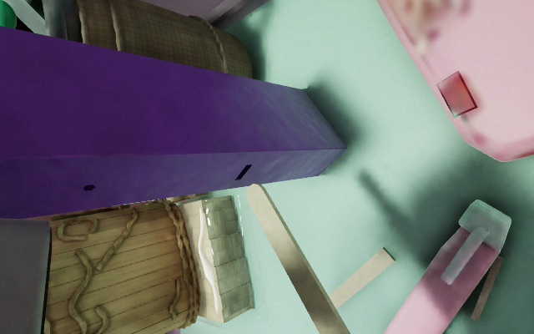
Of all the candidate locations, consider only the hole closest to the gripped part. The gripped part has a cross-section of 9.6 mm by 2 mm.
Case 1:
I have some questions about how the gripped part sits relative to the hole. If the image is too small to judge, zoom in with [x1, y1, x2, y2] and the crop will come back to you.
[210, 150, 340, 280]
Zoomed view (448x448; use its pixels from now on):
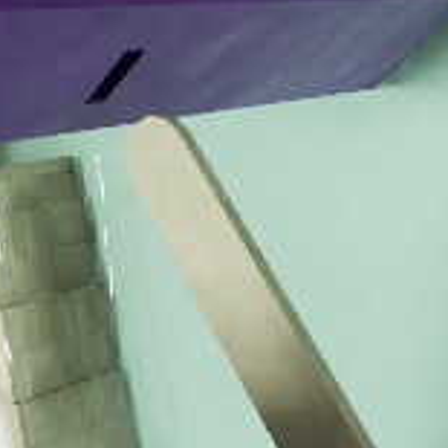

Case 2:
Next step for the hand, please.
Turn the gripped part 5 degrees anticlockwise, as seen from its rear end. Move the gripped part 5.0 mm further from the camera. Then push it straight in.
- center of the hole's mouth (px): [114, 77]
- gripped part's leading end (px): [141, 123]
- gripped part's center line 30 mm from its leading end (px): [271, 353]
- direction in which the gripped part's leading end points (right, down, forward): [-0.48, -0.78, 0.40]
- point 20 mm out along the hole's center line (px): [189, 212]
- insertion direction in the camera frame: [-0.47, -0.79, 0.40]

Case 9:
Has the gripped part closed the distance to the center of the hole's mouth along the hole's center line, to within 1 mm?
no
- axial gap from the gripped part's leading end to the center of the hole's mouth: 9.2 mm
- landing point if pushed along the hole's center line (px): [107, 61]
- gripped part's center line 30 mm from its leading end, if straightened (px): [269, 355]
